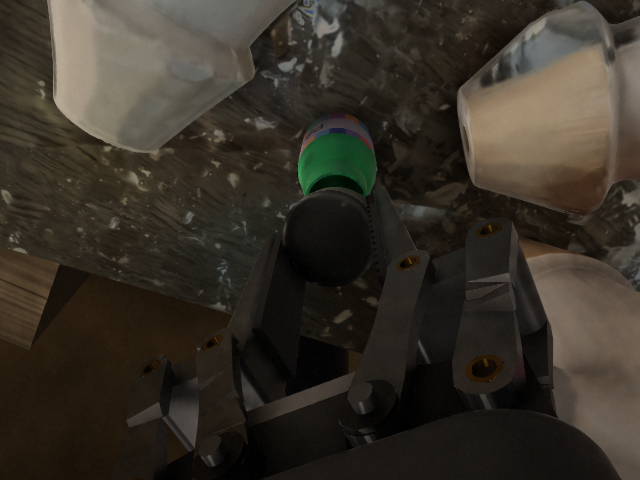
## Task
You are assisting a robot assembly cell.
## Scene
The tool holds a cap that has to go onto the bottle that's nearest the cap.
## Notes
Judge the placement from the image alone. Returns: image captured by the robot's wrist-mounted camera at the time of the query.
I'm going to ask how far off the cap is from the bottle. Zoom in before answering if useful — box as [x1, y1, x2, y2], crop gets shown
[250, 130, 440, 320]
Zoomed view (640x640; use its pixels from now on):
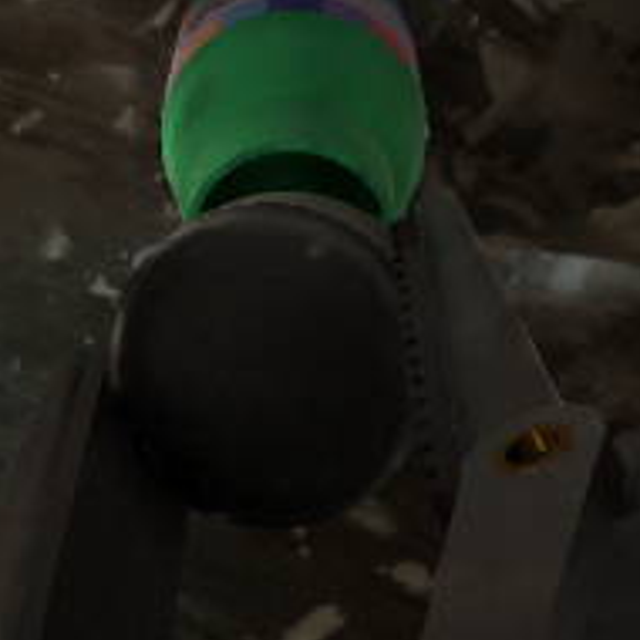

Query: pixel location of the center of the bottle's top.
[290, 243]

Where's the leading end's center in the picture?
[289, 347]

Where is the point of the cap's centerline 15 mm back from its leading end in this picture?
[267, 367]

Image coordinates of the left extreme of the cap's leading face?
[138, 340]

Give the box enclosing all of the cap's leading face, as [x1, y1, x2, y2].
[138, 192, 443, 497]

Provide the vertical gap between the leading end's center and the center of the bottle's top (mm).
29.7 mm

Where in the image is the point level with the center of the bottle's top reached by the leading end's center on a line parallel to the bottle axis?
[291, 243]

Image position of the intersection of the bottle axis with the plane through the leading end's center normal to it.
[288, 348]

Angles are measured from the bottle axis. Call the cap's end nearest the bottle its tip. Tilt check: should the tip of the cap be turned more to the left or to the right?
left

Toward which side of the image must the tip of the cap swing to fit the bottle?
Left

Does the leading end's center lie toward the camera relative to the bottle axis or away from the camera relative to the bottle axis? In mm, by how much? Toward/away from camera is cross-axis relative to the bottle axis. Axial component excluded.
Toward, 0.1 mm

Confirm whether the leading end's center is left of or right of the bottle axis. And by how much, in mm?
Right, 0.1 mm

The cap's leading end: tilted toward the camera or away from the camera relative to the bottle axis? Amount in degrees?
Away, 19°
